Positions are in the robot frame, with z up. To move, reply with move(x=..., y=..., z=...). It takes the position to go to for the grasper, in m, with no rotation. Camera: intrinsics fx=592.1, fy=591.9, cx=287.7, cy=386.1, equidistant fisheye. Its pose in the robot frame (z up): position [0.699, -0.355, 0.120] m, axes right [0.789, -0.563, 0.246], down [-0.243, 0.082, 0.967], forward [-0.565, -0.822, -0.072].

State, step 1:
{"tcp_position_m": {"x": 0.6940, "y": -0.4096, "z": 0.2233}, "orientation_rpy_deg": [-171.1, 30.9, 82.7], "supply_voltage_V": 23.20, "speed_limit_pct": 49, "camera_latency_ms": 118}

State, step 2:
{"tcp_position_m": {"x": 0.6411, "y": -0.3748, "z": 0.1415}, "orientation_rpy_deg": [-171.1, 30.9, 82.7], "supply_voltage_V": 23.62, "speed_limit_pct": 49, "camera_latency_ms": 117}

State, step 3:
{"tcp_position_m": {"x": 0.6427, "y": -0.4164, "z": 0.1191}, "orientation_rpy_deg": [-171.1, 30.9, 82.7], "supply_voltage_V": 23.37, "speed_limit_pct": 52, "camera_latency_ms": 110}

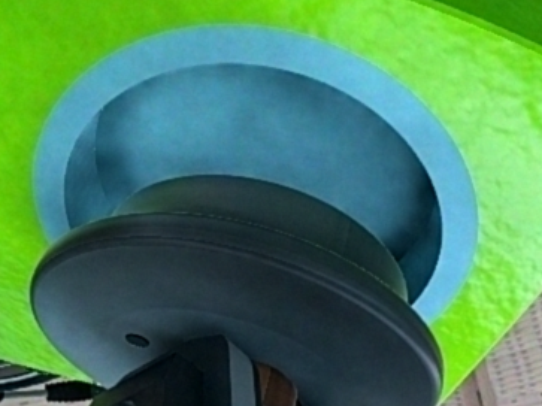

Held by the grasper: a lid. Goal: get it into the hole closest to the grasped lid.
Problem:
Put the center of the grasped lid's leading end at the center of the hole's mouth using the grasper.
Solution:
move(x=0.6428, y=-0.4176, z=0.1113)
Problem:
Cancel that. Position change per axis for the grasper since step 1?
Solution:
{"x": -0.0513, "y": -0.0068, "z": -0.1042}
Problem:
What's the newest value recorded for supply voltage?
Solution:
23.37 V
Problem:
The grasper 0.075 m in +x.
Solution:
move(x=0.7177, y=-0.4164, z=0.1191)
